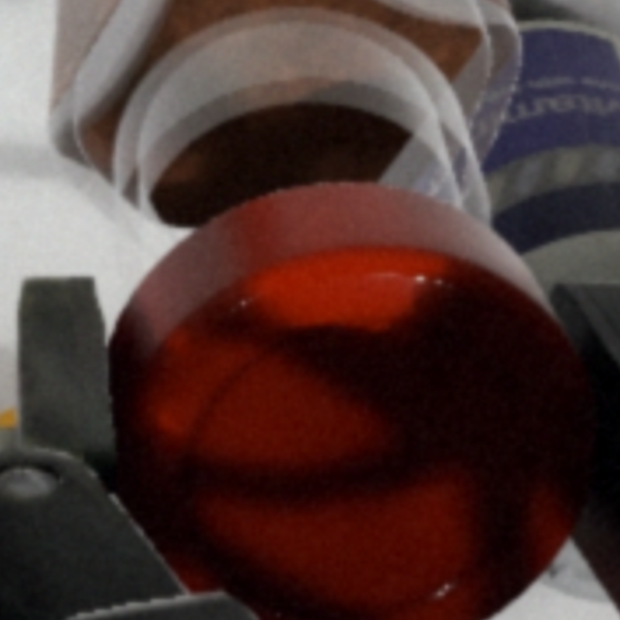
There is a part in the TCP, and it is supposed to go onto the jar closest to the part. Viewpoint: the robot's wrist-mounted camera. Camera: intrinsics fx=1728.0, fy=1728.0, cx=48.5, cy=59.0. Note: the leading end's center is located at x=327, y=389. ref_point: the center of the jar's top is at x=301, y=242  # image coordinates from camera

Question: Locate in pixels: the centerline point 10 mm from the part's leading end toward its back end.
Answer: x=348, y=448

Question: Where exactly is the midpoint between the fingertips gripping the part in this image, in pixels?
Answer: x=314, y=358

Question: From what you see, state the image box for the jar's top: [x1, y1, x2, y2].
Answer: [114, 80, 491, 388]

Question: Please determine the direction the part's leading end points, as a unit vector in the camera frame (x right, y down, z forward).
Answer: [-0.04, -0.36, 0.93]

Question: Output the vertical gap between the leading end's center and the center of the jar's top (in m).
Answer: 0.0145 m

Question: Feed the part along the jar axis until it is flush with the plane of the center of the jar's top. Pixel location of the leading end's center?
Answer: x=313, y=296

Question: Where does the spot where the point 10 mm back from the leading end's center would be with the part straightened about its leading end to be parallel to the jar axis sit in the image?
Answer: x=338, y=461

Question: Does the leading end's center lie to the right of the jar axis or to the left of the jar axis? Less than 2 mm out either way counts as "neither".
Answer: neither

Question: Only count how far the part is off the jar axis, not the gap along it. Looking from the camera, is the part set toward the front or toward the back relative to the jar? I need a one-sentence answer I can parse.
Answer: It is set toward the back.

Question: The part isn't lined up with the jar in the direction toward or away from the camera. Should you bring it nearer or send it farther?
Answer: Nearer

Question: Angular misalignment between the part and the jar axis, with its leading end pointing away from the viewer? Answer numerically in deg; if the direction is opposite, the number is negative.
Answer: 8

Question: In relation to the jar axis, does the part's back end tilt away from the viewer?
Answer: no
